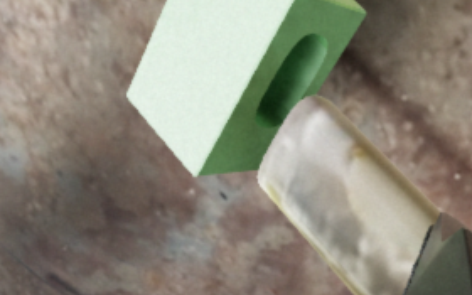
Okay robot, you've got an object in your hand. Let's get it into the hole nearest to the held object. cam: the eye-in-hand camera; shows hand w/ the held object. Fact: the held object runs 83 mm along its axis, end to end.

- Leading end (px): (289, 140)
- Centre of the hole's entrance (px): (291, 83)
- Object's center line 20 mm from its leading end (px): (348, 202)
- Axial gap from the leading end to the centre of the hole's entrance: 11.9 mm
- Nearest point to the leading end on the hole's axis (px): (324, 118)
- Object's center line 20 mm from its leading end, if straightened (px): (350, 206)
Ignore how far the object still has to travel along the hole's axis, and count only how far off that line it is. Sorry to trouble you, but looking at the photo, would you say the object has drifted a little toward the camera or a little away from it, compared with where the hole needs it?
toward
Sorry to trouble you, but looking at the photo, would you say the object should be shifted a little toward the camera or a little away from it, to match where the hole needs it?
away
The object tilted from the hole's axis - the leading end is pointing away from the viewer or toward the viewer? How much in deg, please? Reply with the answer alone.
7.3° away
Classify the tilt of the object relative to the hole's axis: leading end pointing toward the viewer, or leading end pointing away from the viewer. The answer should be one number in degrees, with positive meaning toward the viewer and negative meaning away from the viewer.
-7.3
